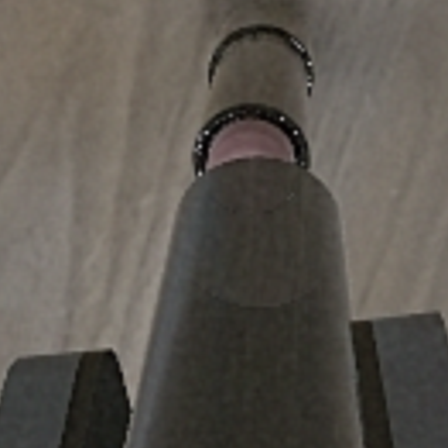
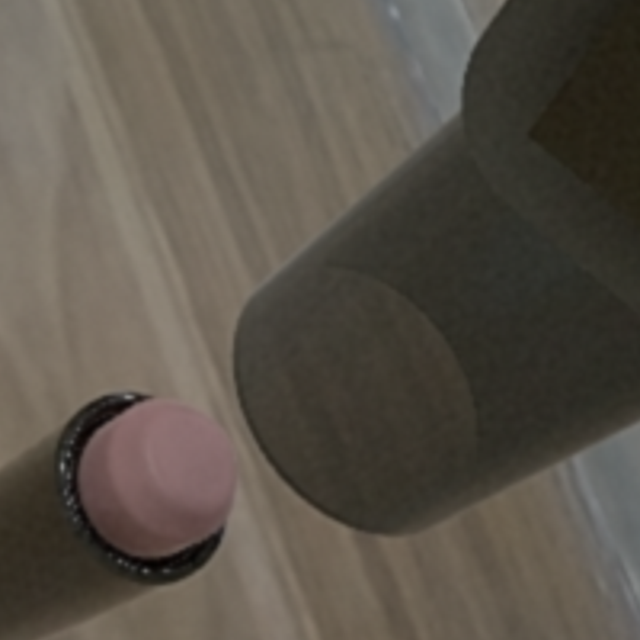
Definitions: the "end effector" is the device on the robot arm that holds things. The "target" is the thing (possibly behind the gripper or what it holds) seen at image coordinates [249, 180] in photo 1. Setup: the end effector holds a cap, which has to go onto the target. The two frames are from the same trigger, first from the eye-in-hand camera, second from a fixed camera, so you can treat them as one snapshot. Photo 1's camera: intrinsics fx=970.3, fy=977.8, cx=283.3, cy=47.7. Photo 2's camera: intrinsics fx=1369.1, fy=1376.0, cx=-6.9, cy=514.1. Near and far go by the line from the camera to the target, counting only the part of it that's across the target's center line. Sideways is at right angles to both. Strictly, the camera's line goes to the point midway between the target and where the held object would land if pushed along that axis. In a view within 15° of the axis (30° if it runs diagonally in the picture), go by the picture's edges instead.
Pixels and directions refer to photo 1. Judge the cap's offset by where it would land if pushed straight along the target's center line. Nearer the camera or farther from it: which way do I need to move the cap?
Farther from it.

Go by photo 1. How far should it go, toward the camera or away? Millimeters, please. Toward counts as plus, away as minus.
-2 mm

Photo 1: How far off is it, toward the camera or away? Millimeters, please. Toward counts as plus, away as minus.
+2 mm

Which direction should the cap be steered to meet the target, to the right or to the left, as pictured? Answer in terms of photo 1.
It should be steered to the left.

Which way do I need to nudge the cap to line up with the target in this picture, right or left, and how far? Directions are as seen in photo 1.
Left, 2 mm

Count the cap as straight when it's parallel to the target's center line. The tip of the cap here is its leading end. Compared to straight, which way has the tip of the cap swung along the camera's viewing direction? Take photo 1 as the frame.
Toward the camera

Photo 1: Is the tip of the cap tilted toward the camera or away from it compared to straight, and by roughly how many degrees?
Toward the camera, 4°

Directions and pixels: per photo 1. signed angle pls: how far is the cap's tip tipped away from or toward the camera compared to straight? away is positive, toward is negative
-4°
